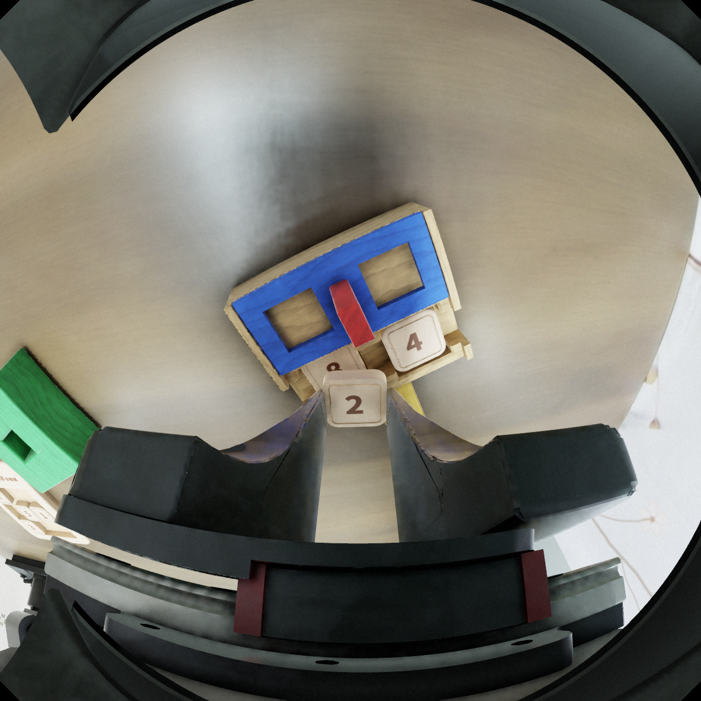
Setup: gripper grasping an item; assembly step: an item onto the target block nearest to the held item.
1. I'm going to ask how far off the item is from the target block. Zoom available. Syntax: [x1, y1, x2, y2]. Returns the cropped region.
[280, 320, 440, 480]
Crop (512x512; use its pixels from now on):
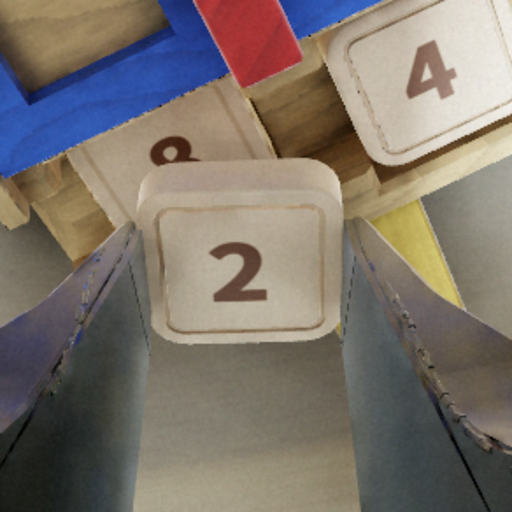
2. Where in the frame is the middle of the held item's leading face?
(242, 238)
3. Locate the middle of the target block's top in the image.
(175, 163)
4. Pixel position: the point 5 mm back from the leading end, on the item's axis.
(242, 260)
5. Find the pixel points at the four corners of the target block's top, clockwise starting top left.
(50, 136), (221, 54), (292, 188), (135, 260)
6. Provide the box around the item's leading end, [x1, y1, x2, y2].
[136, 154, 340, 313]
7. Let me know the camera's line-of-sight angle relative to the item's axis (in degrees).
38 degrees
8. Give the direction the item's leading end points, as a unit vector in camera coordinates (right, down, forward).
[0.02, -0.51, 0.86]
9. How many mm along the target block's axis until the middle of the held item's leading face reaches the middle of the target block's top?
16.1 mm
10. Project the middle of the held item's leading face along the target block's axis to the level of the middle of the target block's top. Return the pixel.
(224, 173)
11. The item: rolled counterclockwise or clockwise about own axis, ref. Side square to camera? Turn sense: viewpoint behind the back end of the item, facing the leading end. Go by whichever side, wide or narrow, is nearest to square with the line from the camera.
counterclockwise
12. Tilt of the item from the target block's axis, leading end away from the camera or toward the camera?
away
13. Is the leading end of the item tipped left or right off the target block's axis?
right
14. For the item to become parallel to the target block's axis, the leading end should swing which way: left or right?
left
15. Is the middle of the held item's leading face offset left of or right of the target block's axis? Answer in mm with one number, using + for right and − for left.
6.9
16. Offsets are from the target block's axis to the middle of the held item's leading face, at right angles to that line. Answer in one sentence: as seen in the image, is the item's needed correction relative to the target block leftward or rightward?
Its needed correction is leftward.
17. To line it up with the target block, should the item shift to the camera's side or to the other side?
the camera's side
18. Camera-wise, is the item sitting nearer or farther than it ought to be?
farther
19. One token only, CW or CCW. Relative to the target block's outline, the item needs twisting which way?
CCW
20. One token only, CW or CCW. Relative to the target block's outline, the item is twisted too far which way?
CW
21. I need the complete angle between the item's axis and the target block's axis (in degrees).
11 degrees
